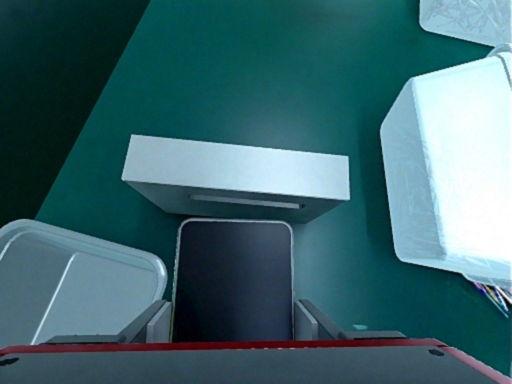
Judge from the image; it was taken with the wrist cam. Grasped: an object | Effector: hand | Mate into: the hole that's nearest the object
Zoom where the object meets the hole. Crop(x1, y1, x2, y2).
crop(120, 130, 370, 380)
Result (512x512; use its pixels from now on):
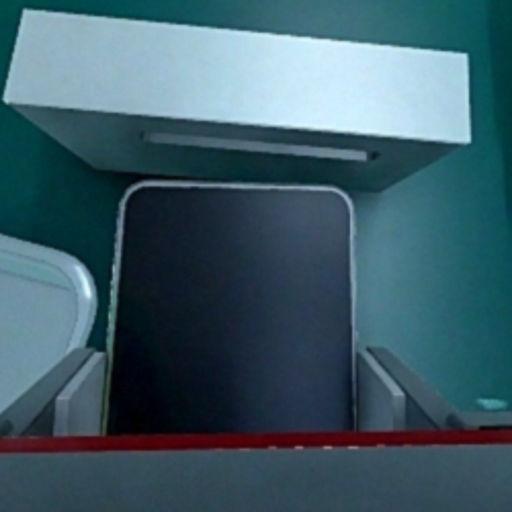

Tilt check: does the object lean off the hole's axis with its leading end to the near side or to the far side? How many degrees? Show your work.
If it were straight, the object would be seen about 80° from end-on
It's seen about 83° from end-on
Its back end leans 83 - 80 = 3° to the far side, so its leading end points to the near side
So: near side, 3°

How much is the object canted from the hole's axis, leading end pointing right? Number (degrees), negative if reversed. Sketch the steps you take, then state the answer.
Leading end at x=239, y=182
50 mm back along its center line: x=234, y=340
If it were straight, that would be at x=225, y=341
The difference has a component of 9.4 px right
At about 3.19 px/mm, that's 9.4 / 3.19 = 2.9 mm
Its back end leans asin(2.9 / 50) = 3° that way, so its leading end points left
So: -3

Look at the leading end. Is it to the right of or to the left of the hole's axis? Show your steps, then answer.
Leading end at x=239, y=182, hole at x=259, y=146
Gap along the axis ≈ 11.8 mm
Pushed straight in, it lands at x=242, y=149
Its miss has a component of 16.4 px left
Scale that way ≈ 2.94 px/mm
Offset = 16.4 / 2.94 = 5.6 mm
So: left
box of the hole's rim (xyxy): [134, 130, 383, 161]
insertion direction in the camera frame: [0.07, -0.96, 0.28]
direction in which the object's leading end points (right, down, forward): [0.01, -0.97, 0.24]
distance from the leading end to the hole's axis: 7.6 mm
